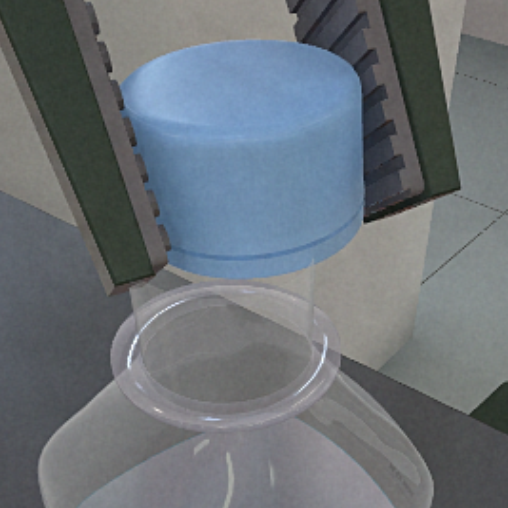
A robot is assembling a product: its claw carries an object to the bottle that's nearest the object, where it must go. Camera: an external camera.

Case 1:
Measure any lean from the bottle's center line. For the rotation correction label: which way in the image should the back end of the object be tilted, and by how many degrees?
Right, 4.7°
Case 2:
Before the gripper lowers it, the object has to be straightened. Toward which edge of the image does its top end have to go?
Right
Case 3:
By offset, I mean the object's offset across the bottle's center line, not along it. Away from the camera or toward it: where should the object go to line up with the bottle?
Toward it
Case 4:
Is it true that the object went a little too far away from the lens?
Yes
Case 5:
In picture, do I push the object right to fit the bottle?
No
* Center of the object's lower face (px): (253, 216)
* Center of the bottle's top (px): (227, 343)
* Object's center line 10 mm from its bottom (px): (245, 149)
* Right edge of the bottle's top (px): (341, 339)
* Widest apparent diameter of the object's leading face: 222 px
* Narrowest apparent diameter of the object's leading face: 114 px
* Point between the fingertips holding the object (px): (270, 223)
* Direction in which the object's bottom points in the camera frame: [0.03, 0.69, 0.72]
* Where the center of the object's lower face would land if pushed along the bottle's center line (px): (256, 301)
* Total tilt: 4.7°
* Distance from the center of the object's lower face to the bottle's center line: 11.2 mm
